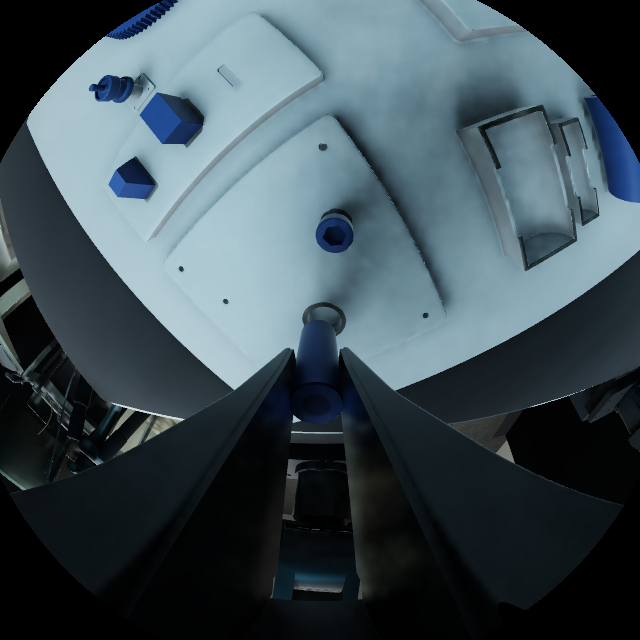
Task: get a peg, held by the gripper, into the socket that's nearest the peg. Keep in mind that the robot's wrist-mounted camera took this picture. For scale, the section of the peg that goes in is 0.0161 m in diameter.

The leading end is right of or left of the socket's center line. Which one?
Left
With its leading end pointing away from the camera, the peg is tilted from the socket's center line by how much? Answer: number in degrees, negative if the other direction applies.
16
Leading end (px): (318, 335)
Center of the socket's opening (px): (324, 321)
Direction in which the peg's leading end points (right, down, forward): [0.00, -0.34, 0.94]
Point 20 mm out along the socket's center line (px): (320, 347)
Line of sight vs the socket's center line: 36°
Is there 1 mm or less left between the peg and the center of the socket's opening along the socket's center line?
No
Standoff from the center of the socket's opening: 11.9 mm
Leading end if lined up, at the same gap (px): (322, 336)
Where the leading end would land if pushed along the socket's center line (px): (320, 320)
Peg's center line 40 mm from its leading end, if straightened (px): (306, 408)
